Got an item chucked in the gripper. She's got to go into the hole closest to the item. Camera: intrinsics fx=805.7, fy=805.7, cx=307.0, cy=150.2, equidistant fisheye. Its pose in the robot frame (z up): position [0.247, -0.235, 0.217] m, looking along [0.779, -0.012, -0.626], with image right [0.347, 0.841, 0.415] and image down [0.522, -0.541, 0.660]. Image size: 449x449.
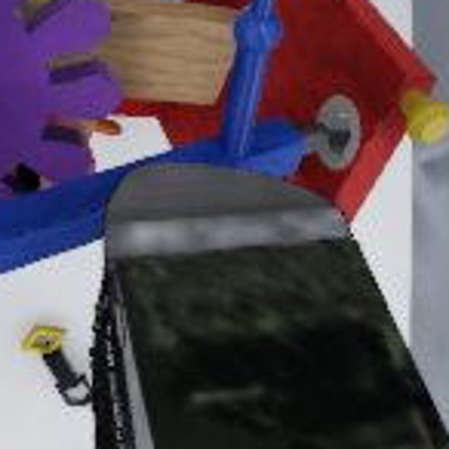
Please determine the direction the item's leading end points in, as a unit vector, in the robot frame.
[0.57, 0.79, -0.21]
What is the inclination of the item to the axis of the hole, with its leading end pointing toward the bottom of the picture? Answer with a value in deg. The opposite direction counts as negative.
-17
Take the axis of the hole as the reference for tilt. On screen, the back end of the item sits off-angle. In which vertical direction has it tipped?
Down
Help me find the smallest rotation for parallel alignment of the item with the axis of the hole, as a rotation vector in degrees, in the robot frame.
[8, -9, -12]
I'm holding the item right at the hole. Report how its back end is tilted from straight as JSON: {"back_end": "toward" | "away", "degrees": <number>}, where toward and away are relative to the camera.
{"back_end": "toward", "degrees": 2}
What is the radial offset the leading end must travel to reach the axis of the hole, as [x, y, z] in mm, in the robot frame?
[0.0, -0.1, -0.3]
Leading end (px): (323, 132)
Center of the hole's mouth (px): (338, 132)
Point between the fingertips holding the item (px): (140, 187)
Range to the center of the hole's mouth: 16.1 cm
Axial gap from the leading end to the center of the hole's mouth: 3.9 mm
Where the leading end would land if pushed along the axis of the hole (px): (338, 133)
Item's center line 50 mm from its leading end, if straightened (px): (79, 120)
